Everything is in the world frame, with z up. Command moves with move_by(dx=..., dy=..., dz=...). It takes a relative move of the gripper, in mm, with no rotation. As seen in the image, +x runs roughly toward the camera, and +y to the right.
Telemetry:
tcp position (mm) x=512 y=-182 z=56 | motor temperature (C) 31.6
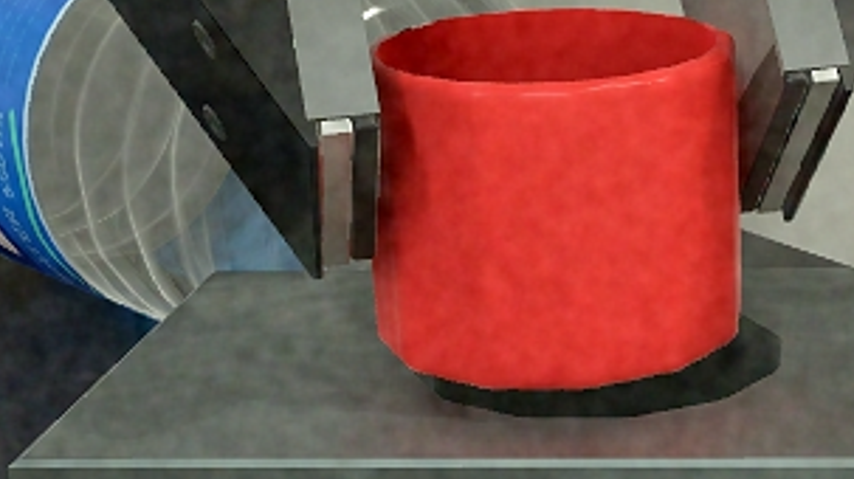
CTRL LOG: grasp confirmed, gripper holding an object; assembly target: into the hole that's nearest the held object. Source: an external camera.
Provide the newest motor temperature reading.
31.6 C
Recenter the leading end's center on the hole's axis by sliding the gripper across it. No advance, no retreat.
move_by(dx=-1, dy=3, dz=0)
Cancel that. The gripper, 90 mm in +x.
move_by(dx=90, dy=0, dz=0)
